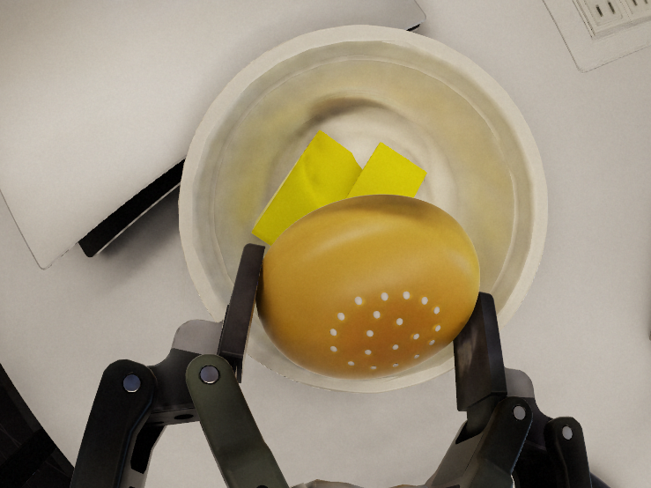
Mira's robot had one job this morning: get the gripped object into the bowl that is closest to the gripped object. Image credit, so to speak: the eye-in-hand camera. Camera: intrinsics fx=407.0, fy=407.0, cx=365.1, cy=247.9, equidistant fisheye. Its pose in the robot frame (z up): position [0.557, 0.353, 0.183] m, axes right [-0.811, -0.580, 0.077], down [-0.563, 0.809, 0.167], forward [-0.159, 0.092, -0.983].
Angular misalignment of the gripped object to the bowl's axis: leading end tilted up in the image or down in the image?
Up
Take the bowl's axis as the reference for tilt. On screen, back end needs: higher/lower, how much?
Higher, 28°
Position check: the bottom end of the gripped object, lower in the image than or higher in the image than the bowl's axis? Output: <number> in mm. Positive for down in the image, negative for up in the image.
+21.3
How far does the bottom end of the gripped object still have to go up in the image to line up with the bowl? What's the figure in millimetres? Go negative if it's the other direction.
+21.3
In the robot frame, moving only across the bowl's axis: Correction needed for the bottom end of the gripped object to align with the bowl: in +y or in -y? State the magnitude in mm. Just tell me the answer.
19.2 mm -y
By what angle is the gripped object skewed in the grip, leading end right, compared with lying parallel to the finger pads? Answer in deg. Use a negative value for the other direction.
-7
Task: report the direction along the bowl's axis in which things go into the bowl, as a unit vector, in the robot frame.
[0.00, 0.00, -1.00]
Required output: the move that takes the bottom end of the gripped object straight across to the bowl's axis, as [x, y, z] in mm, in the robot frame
[9.8, -19.2, 0.0]
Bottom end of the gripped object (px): [368, 288]
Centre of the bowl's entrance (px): [370, 216]
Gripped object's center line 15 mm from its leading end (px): [376, 322]
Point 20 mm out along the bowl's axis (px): [376, 222]
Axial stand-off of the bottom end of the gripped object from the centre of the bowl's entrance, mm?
Can't tell exactly when looking along the axis: roughly 25 to 42 mm. A look from the side would settle it.
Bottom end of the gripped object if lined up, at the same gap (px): [378, 224]
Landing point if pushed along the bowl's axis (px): [362, 270]
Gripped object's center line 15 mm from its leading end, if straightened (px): [372, 302]
